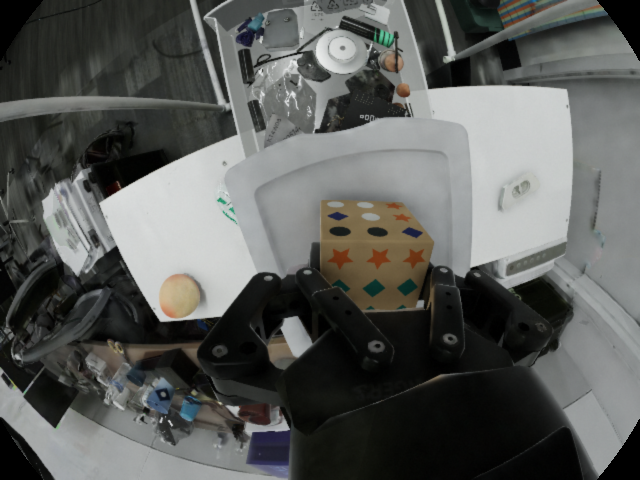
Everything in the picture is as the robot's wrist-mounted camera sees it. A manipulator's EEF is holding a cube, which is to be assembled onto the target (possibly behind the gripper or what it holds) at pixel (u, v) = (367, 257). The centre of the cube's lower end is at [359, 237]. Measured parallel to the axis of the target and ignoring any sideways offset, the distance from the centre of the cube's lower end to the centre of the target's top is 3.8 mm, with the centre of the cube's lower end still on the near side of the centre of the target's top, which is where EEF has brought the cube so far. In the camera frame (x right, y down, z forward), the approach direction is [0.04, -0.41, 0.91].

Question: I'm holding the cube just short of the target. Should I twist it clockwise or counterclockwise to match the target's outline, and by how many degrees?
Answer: Counterclockwise, 14 degrees.
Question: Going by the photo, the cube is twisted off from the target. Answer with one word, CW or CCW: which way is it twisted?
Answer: CW
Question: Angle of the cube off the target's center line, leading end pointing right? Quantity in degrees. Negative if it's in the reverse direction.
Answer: -1
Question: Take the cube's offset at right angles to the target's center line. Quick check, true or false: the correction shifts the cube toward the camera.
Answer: False
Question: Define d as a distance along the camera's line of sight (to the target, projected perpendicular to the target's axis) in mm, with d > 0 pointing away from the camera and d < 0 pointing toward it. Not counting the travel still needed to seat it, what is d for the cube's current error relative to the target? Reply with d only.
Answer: -19.4
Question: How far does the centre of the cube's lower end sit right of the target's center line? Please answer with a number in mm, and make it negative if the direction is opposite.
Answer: -2.2
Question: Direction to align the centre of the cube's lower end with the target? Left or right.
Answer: Right
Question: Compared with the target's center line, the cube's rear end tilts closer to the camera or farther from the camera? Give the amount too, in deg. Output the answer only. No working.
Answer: 5° farther
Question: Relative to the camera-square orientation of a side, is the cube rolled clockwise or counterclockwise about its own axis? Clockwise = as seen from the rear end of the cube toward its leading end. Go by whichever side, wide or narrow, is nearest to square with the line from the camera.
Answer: Clockwise
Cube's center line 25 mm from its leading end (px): [364, 255]
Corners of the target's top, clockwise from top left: [251, 178], [444, 140], [447, 312], [305, 338]
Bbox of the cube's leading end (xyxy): [319, 199, 403, 269]
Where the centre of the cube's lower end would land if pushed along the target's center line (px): [359, 235]
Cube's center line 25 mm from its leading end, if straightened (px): [363, 253]
